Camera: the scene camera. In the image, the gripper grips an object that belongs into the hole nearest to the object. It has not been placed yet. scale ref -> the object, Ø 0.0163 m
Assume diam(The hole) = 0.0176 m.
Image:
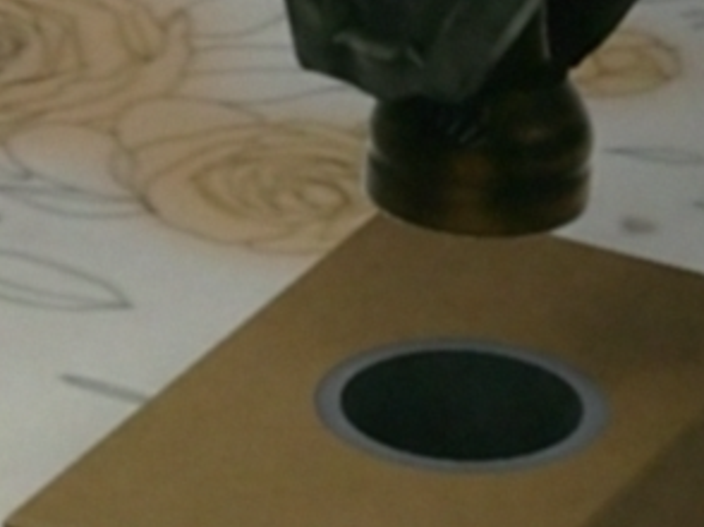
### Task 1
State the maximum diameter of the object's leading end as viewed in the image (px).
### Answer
230

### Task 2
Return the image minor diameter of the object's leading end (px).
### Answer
87

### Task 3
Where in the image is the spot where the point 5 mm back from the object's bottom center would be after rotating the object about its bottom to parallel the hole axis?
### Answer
(479, 132)

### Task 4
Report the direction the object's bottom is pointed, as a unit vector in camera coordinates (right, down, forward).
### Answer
[-0.03, 0.90, 0.42]

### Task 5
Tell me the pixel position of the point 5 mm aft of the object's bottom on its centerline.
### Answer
(481, 131)

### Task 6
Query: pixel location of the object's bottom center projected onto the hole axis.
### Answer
(473, 196)

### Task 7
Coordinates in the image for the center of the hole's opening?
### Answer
(461, 404)

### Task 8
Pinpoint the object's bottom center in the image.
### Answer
(475, 196)

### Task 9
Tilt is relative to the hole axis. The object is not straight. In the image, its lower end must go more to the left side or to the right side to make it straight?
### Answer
right

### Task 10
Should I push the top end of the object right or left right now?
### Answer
Left

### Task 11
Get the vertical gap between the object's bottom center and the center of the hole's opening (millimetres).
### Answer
17

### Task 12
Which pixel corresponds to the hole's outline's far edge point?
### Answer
(464, 349)

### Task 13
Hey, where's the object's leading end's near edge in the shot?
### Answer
(473, 240)

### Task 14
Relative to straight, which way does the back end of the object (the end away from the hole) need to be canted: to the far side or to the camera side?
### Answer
Camera side

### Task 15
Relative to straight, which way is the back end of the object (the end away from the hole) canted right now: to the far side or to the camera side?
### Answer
Far side

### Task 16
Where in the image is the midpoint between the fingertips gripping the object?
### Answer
(577, 65)
